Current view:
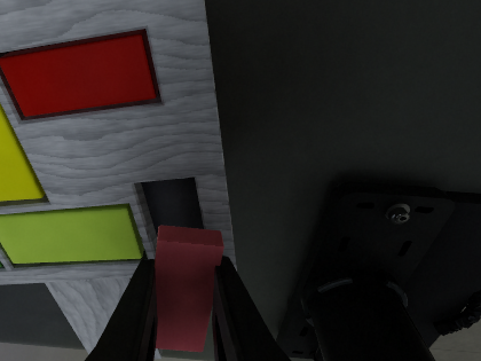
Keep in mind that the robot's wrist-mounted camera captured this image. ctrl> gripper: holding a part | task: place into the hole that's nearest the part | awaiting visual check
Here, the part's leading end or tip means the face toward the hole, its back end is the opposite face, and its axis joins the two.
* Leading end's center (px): [181, 281]
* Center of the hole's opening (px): [175, 228]
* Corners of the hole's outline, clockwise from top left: [131, 183], [195, 177], [211, 266], [158, 269]
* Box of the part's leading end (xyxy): [147, 223, 221, 331]
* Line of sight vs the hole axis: 48 deg
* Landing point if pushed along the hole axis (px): [184, 234]

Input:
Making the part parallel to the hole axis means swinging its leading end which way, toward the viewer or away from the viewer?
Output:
Toward

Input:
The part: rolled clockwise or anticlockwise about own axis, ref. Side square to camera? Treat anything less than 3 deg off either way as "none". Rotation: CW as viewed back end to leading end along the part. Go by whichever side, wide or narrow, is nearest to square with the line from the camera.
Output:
Clockwise

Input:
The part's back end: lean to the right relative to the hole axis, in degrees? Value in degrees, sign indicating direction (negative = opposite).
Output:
3

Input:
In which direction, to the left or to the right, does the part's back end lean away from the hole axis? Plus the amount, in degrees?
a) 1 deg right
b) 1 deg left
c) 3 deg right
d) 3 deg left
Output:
c

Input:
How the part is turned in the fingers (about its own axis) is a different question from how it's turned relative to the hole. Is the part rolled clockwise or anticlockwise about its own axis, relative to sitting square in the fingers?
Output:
Clockwise

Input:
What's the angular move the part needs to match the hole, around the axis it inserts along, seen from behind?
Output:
16 degrees counterclockwise

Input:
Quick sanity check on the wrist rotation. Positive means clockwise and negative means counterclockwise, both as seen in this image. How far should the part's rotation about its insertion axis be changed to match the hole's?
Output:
-16°

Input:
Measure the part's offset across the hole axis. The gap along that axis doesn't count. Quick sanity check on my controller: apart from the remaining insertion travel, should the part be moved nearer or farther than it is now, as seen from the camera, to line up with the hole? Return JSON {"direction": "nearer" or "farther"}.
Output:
{"direction": "nearer"}

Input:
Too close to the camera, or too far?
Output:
Too far.
